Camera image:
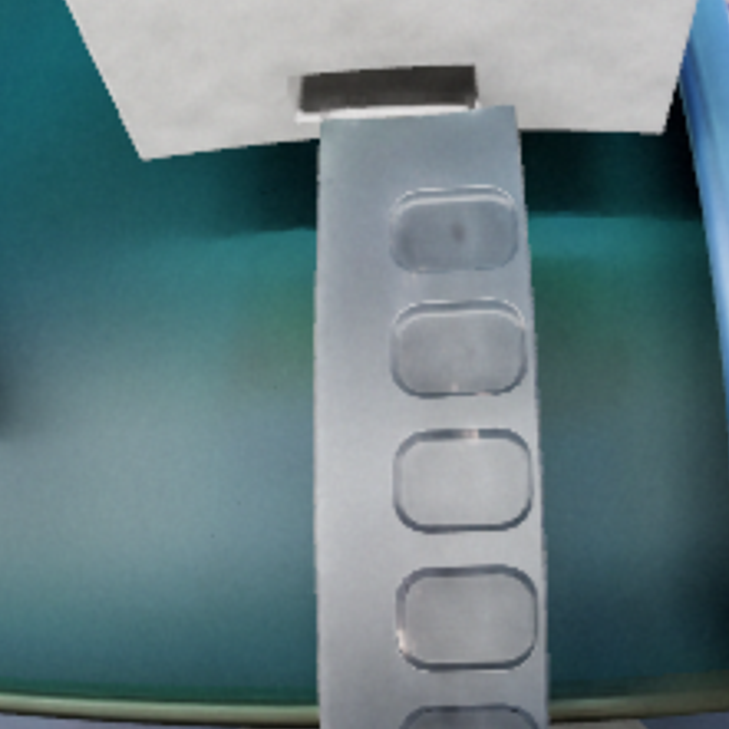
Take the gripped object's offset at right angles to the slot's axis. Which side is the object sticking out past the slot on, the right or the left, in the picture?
right

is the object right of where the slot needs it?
yes

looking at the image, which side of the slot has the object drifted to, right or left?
right

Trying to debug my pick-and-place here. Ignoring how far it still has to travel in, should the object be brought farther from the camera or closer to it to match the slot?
Farther

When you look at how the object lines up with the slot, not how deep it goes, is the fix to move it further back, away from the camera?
Yes

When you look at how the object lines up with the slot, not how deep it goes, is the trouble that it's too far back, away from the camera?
No

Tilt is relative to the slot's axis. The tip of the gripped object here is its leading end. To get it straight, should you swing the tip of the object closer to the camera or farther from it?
farther

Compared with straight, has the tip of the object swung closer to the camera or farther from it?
closer

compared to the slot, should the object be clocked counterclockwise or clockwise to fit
clockwise

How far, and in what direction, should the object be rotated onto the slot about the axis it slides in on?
4 degrees clockwise
